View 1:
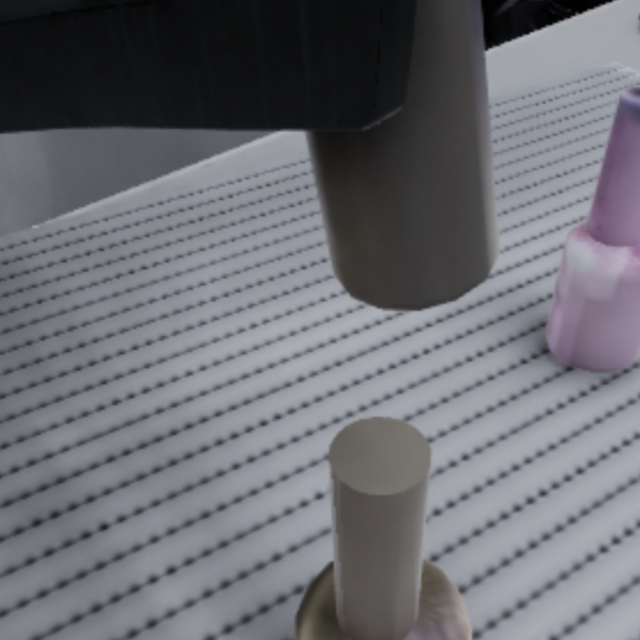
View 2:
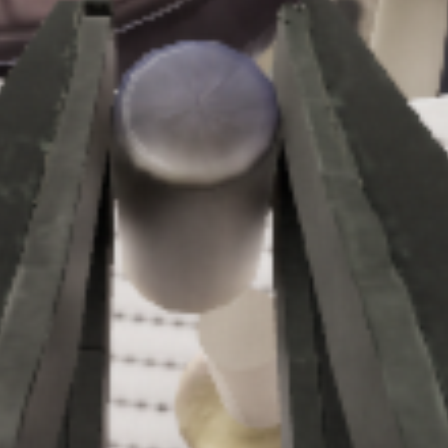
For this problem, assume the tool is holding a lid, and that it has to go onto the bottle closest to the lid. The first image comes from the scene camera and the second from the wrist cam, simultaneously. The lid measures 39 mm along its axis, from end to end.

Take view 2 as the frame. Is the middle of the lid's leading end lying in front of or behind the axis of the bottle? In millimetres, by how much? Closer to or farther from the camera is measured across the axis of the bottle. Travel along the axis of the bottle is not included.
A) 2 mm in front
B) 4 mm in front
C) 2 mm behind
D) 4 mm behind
C
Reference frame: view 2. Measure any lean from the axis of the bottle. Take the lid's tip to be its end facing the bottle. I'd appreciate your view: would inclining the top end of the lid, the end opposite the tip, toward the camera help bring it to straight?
No
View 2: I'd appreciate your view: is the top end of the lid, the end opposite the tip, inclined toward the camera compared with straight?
Yes
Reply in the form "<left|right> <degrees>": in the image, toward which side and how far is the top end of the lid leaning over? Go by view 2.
right 6
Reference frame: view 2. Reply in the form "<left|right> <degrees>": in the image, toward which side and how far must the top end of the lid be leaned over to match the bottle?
left 6
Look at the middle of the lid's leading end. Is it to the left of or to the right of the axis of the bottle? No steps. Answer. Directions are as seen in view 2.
left
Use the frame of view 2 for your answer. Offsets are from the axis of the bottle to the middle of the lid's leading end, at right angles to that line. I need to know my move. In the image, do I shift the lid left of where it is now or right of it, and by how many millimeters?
Right of it, 3 mm
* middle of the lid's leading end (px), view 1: (416, 262)
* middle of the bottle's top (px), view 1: (380, 453)
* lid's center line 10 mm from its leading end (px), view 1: (403, 167)
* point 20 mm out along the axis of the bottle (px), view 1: (383, 316)
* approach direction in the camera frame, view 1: [0.01, 0.76, 0.66]
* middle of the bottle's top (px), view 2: (242, 327)
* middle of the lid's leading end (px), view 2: (190, 251)
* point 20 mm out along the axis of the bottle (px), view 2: (226, 273)
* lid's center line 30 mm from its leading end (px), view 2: (194, 148)
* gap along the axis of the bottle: 25 mm
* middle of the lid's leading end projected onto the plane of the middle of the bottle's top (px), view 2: (215, 323)
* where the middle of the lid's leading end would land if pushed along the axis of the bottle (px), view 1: (406, 442)
